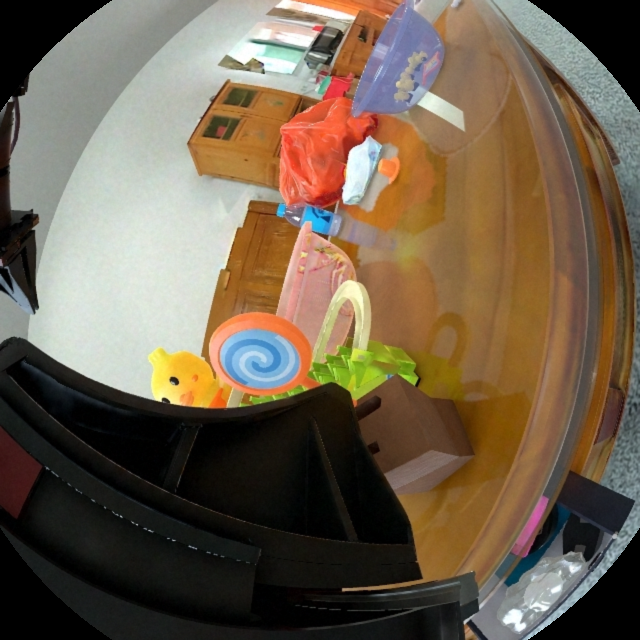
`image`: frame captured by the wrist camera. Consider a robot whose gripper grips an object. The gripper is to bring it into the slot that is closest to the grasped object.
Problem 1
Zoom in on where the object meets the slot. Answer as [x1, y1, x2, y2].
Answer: [230, 270, 440, 480]
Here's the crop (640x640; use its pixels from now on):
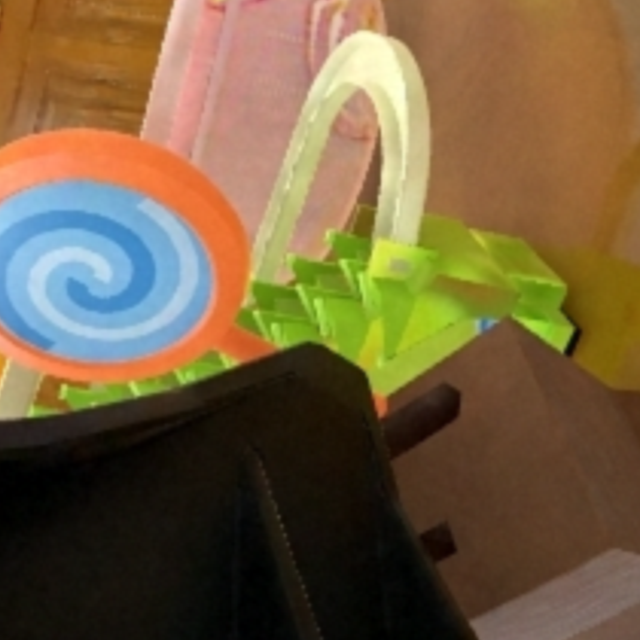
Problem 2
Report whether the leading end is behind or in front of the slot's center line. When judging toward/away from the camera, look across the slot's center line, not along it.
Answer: Behind
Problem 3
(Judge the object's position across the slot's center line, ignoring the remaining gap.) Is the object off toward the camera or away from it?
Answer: away
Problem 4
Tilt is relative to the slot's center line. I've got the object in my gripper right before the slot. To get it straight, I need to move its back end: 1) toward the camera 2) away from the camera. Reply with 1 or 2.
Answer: 1
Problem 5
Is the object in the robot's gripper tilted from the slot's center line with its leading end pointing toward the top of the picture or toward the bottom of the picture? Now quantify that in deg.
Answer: 0°
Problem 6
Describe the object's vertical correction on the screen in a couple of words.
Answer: Move it down
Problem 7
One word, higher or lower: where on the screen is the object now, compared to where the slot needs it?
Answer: higher
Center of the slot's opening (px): (400, 431)
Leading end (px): (381, 410)
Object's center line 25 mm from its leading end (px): (262, 355)
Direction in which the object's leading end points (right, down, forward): [0.77, 0.49, 0.40]
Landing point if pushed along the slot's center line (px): (389, 414)
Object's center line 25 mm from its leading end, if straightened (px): (278, 363)
